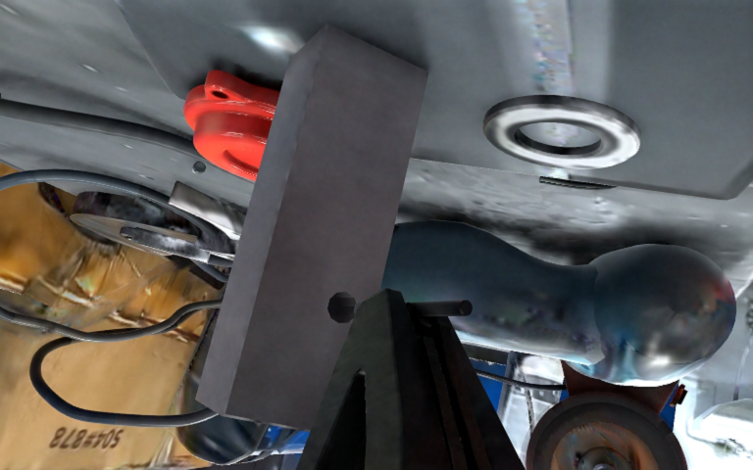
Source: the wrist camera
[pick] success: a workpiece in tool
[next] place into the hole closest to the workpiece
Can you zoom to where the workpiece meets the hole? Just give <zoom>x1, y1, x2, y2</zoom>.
<zoom>260, 220, 450, 410</zoom>
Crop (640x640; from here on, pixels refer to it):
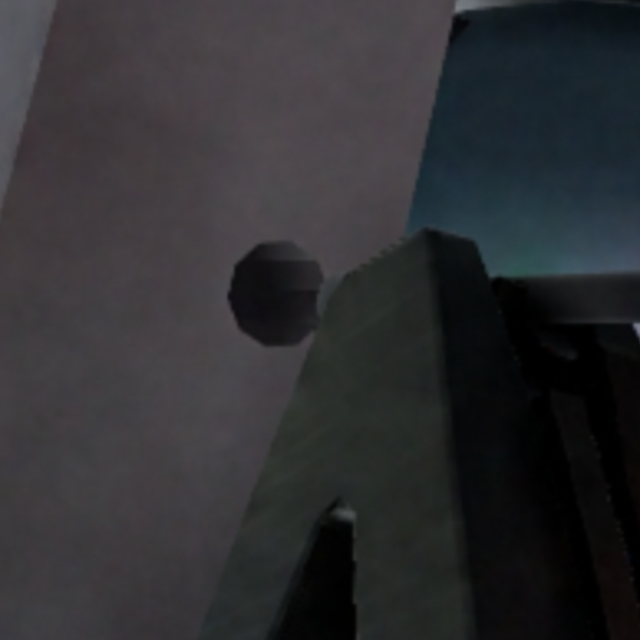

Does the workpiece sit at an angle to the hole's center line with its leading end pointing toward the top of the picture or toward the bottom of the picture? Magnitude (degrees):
Down, 1°

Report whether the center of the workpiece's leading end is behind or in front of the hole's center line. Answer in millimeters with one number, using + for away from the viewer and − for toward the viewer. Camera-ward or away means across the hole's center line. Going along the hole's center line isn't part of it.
-4

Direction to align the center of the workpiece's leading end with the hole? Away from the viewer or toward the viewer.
Away

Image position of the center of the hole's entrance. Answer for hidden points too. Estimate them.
(278, 294)

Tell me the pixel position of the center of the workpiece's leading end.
(344, 304)

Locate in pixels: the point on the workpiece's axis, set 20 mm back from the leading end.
(511, 300)

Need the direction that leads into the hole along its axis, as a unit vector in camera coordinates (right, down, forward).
[-0.46, 0.09, 0.89]

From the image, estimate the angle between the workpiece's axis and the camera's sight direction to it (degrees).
26°

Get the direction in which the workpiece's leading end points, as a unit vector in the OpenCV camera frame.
[-0.46, 0.11, 0.88]

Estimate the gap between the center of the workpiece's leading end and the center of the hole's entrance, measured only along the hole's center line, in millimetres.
18 mm

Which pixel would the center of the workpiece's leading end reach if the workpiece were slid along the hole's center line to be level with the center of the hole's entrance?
(225, 300)
